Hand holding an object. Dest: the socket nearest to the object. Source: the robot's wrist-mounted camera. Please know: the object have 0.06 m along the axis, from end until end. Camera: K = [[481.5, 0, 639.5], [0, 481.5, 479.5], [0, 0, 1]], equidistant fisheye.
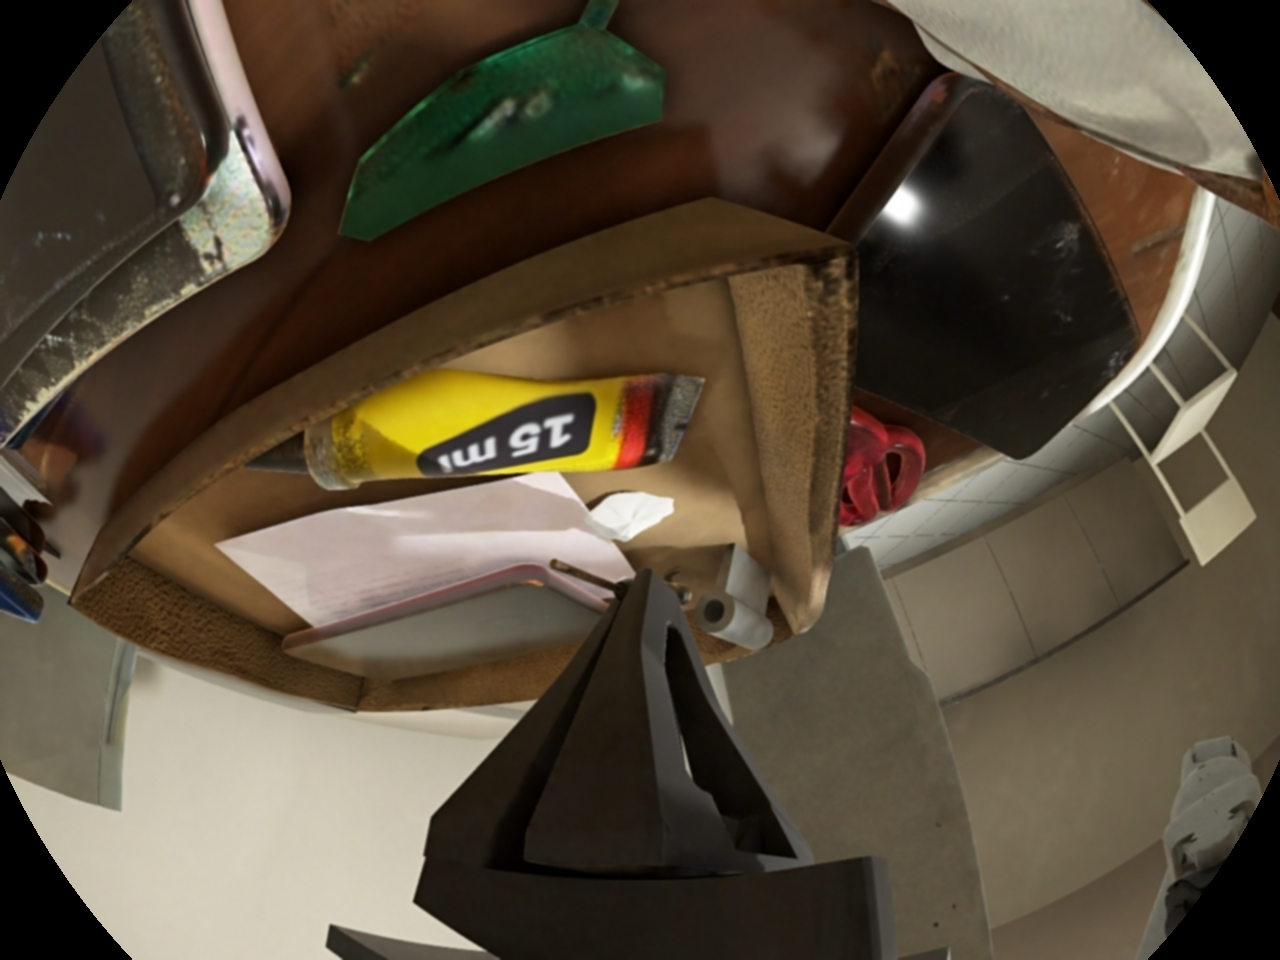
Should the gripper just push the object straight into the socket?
Not yet. Swing the object's back end 8° toward the top of the picture and 8° away from the viewer, pivoting on its leading end. Move the object 2 mm toward the viewer. Then guide it straight in.
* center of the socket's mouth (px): (714, 611)
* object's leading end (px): (681, 595)
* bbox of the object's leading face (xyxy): [671, 584, 692, 605]
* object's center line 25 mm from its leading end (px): (640, 588)
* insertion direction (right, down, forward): [0.53, 0.43, 0.73]
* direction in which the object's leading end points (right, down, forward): [0.49, 0.27, 0.83]
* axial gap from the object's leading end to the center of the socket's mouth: 19 mm
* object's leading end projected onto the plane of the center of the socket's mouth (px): (708, 608)
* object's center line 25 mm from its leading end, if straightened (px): (636, 571)
